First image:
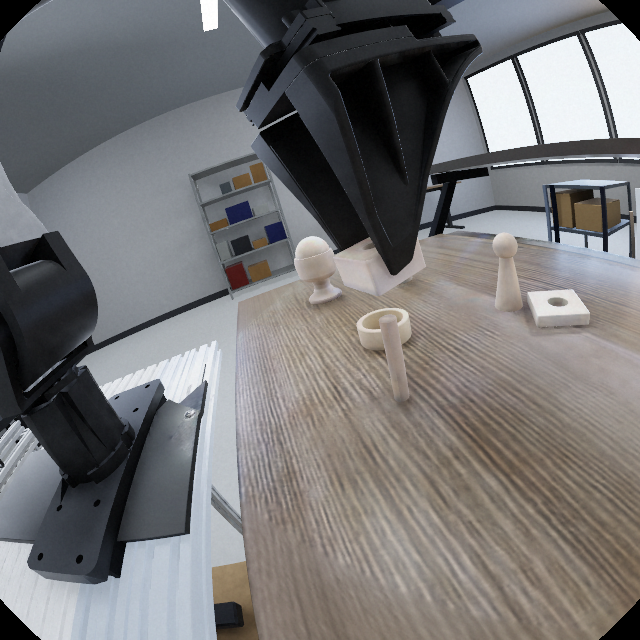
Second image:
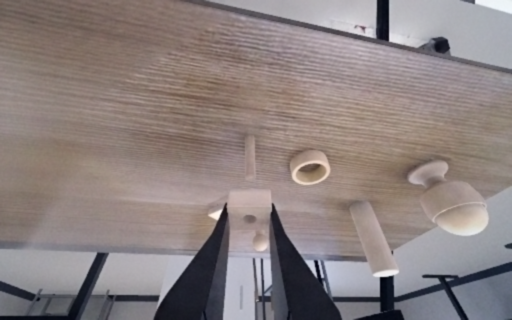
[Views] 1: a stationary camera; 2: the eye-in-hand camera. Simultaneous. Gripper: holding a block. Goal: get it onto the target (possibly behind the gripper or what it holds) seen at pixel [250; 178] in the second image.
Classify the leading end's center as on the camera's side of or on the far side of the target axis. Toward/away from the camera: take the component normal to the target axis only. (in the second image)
far side
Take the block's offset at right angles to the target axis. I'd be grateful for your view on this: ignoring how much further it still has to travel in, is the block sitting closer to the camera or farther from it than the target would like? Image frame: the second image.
farther
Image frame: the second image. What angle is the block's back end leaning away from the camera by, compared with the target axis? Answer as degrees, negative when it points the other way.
-7.2
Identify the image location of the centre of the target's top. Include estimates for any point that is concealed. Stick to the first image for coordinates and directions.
[387, 318]
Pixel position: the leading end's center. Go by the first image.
[383, 276]
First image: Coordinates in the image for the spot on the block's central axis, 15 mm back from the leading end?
[372, 246]
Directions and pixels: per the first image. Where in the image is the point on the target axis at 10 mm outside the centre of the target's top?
[383, 298]
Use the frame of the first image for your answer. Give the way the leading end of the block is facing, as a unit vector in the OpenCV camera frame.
[0.38, 0.83, 0.41]
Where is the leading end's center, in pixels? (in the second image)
[249, 201]
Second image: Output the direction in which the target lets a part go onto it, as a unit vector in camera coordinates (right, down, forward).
[-0.03, -0.73, 0.68]
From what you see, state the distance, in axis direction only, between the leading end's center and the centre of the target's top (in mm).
21 mm
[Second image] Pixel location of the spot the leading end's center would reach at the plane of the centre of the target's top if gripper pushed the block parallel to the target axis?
[249, 179]
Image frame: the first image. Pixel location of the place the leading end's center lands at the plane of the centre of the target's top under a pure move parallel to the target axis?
[392, 316]
